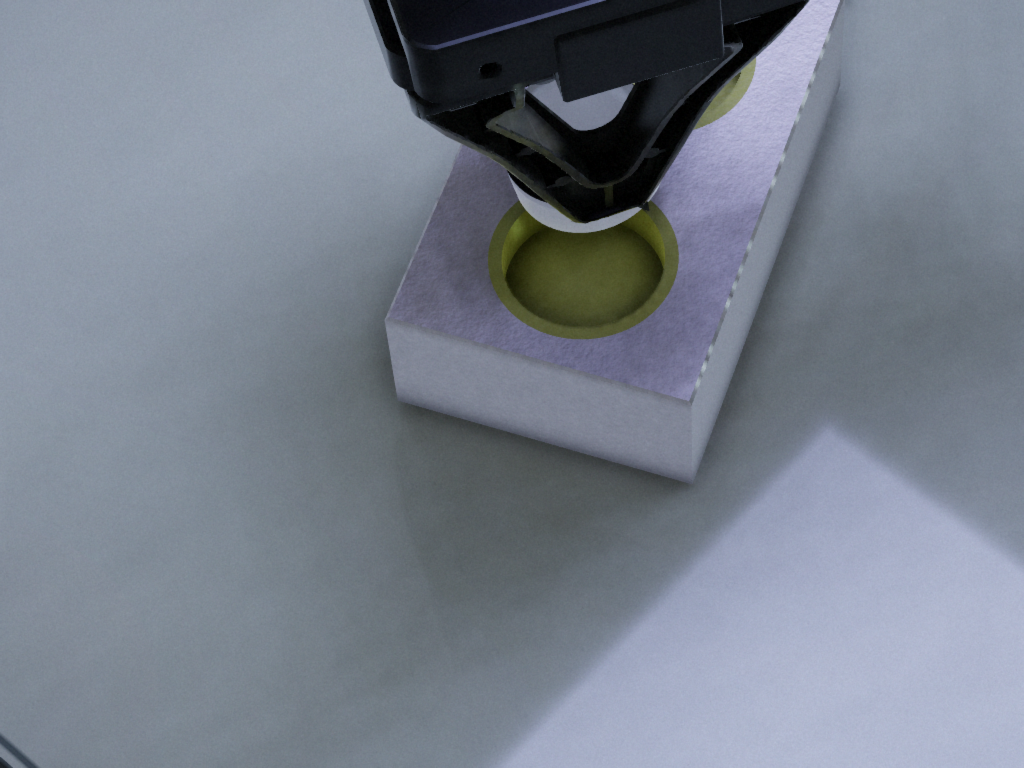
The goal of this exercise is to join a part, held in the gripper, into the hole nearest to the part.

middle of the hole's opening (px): x=583, y=257
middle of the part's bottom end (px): x=590, y=166
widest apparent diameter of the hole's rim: 163 px
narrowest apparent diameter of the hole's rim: 137 px
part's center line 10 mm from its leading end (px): x=577, y=136
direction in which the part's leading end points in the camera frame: [0.23, 0.47, 0.85]
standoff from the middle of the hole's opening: 5.4 mm
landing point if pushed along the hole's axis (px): x=591, y=184
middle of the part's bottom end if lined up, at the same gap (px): x=582, y=240
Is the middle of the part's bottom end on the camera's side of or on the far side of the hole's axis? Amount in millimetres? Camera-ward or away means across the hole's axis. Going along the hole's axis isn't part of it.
far side, 14.9 mm
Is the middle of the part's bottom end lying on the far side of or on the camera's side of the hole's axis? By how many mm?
far side, 14.9 mm
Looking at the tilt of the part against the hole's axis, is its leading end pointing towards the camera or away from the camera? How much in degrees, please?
away, 0.9°
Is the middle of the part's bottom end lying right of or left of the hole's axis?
right
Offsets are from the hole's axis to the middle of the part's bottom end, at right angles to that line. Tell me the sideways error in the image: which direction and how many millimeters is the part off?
Right, 2.1 mm
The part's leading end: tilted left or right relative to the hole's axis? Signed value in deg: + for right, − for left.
10.6
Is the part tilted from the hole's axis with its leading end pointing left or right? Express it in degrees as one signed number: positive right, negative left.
10.6
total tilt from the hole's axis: 10.6°
